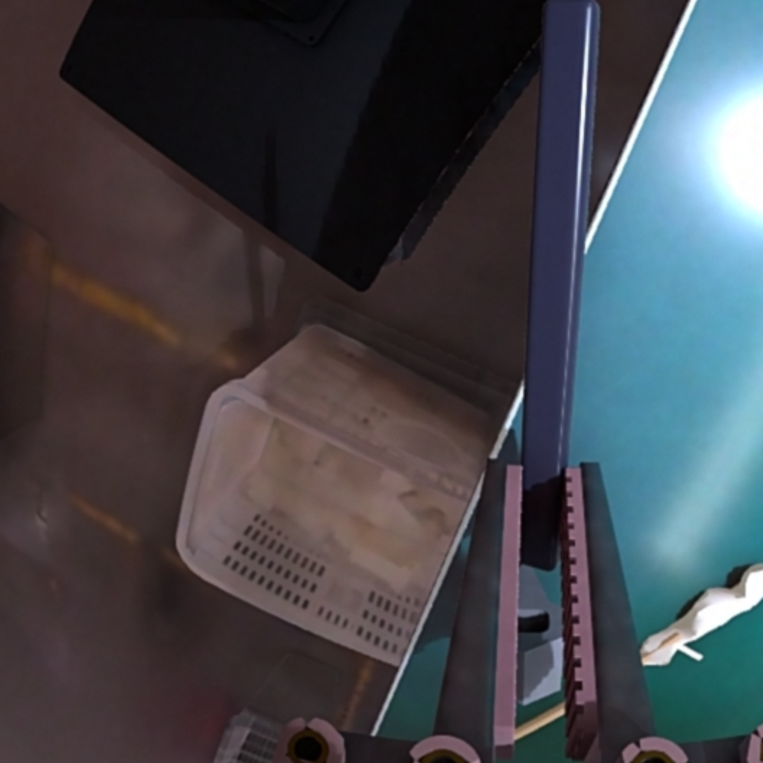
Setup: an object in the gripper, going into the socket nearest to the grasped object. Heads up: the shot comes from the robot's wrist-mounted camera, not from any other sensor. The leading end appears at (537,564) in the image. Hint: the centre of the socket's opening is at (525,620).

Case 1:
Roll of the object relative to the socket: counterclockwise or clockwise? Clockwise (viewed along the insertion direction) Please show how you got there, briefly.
Across its leading end, its midline runs from (519,558) to (557,569)
Matched to the socket, that would run from (517,563) to (558,564)
So it's rolled about 21° clockwise
Answer: clockwise
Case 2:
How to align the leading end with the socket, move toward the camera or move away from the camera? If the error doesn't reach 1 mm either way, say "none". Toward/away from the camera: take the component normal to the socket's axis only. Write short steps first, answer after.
Leading end at (537,564), socket at (525,620)
Gap along the axis ≈ 20.1 mm
Pushed straight in, it lands at (535,621)
Its miss has a component of 0.3 px toward the camera
Scale that way ≈ 2.63 px/mm
Offset = 0.3 / 2.63 = 0.1 mm
Answer: none
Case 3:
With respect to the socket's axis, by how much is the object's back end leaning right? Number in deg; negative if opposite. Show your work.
Leading end at (537,564)
50 mm back along its center line: (549,371)
If it were straight, that would be at (544,368)
The difference has a component of 5.1 px right
At about 4.99 px/mm, that's 5.1 / 4.99 = 1.0 mm
Its back end leans asin(1.0 / 50) = 1° that way, so its leading end points left
Answer: 1
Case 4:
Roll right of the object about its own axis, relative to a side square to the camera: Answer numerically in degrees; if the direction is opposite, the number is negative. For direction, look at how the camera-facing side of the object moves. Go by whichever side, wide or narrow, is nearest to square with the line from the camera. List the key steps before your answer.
Across its leading end, its midline runs from (519,558) to (557,569)
Square to the camera, that would run from (517,562) to (558,565)
So it's rolled about 19° left
Answer: -19
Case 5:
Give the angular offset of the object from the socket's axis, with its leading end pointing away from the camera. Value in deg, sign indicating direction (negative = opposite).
2
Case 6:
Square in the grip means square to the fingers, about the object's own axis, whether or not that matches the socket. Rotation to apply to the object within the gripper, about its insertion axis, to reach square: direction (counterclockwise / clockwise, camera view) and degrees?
counterclockwise, 22°
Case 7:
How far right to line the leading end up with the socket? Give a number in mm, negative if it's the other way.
-2.8
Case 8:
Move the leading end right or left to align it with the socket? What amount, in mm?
left, 2.8 mm
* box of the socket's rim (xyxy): [500, 609, 549, 633]
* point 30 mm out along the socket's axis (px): (526,531)
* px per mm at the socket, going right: 3.8
